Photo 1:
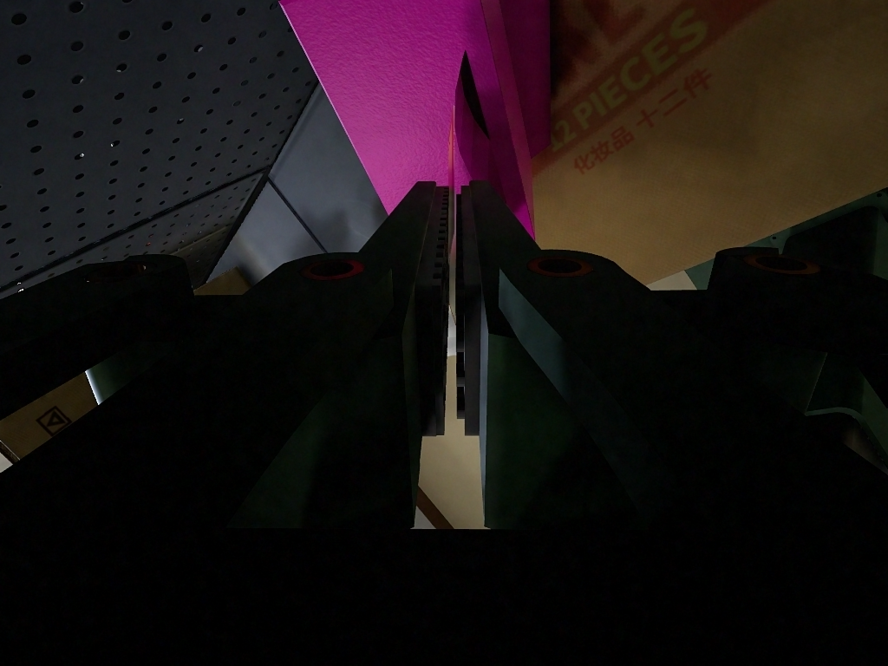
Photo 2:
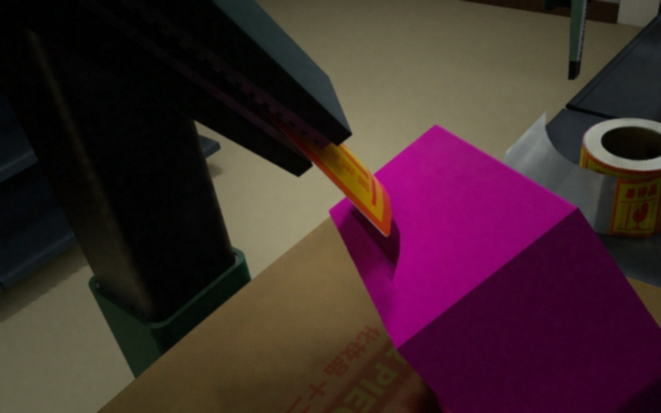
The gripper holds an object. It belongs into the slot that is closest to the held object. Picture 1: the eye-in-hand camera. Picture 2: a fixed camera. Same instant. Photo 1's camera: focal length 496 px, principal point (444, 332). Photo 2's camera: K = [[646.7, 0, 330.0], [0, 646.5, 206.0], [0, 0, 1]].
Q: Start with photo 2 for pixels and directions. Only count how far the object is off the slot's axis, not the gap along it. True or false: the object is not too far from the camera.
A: False

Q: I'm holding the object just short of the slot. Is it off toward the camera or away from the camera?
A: It's off away from the camera.

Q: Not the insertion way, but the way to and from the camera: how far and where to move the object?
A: 8.5 mm closer to the camera

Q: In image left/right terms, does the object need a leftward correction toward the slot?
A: Yes

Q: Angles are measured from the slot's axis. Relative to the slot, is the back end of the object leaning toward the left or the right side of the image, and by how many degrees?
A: Toward the left side, 4.2 degrees

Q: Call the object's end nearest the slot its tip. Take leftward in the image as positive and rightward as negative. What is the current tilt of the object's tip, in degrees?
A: -4.2°

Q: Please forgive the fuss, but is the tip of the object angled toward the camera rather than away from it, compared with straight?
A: No
